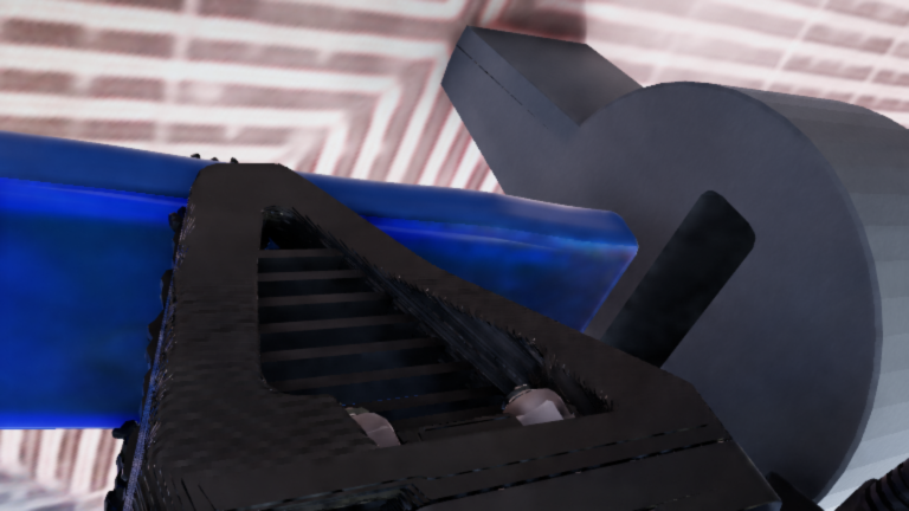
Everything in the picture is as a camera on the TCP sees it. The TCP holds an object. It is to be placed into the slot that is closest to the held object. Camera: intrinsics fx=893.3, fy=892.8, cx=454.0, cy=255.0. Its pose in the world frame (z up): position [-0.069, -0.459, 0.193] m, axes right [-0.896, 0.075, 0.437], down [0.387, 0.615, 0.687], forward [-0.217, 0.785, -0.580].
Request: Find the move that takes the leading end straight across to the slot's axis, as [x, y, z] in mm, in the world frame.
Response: [-1.3, -2.2, 1.3]

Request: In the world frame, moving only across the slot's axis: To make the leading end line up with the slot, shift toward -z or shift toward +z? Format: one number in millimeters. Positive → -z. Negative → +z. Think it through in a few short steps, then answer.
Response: Move toward the bottom of the picture ≈ -0.6 mm, along [0.32, 0.55, 0.77]
Move further from the camera ≈ -2.9 mm, along [0.39, 0.67, -0.64]
z: -0.6 × 0.77 + -2.9 × -0.64 = 1.4 mm
Answer: -1.4

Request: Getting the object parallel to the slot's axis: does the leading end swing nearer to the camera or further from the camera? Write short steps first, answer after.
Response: If it were straight, the object would be seen about 47° from end-on
It's seen about 54° from end-on
Its rear end leans 54 - 47 = 7° further from the camera, so its leading end points nearer to the camera
Answer: further

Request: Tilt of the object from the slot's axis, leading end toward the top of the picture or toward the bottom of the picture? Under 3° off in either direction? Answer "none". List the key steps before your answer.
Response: Leading end at x=571, y=324
50 mm back along its center line: x=349, y=311
If it were straight, that would be at x=363, y=344
The difference has a component of 34.2 px toward the top of the picture
At about 5.55 px/mm, that's 34.2 / 5.55 = 6.2 mm
Its rear end leans asin(6.2 / 50) = 7° that way, so its leading end points toward the bottom of the picture
Answer: down

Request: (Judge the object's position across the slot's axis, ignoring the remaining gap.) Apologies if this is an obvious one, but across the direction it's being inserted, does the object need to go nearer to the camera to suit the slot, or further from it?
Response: nearer

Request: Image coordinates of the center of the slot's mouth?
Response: x=658, y=313

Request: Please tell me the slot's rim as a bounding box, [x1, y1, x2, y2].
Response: [575, 182, 761, 429]

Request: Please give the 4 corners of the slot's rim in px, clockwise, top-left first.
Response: x=709, y=182, x=761, y=236, x=612, y=429, x=575, y=374

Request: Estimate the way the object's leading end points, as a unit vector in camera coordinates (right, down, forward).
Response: [0.88, 0.08, 0.47]

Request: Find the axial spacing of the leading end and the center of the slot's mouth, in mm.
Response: 23.9 mm

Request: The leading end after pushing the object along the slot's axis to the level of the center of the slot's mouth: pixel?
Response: x=649, y=317
